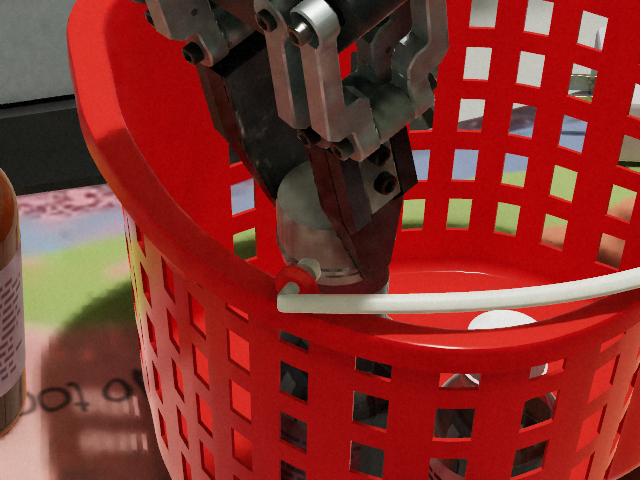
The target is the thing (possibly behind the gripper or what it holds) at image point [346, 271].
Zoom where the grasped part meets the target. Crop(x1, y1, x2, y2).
crop(250, 160, 450, 360)
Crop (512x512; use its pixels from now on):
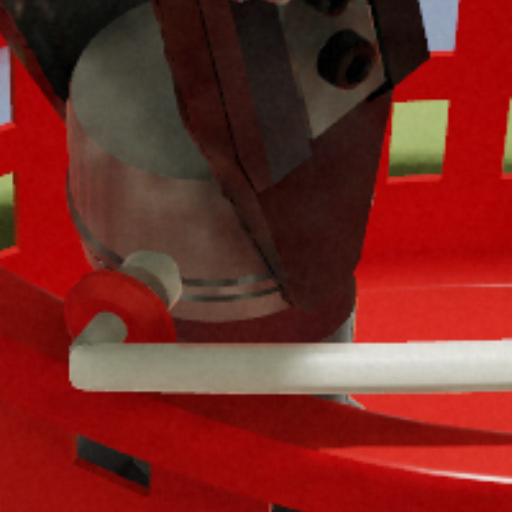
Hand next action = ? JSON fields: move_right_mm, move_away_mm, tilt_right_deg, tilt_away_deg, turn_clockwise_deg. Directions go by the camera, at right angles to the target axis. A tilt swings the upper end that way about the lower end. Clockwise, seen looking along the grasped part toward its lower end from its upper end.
{"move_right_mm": 2.8, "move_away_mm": -0.9, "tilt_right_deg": 6, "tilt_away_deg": 6, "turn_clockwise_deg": 0}
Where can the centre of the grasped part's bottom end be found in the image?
[223, 222]
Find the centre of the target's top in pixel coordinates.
[247, 285]
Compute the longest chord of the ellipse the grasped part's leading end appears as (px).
291
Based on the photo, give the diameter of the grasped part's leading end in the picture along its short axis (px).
200
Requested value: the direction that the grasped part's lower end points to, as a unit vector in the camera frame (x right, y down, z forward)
[0.06, 0.72, 0.69]
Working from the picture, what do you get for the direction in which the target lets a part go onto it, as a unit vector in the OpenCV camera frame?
[-0.04, 0.79, 0.62]
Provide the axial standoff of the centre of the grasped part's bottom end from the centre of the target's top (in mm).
7.0
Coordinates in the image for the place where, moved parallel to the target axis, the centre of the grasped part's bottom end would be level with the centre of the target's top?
[220, 277]
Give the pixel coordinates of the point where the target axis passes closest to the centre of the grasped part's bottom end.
[251, 229]
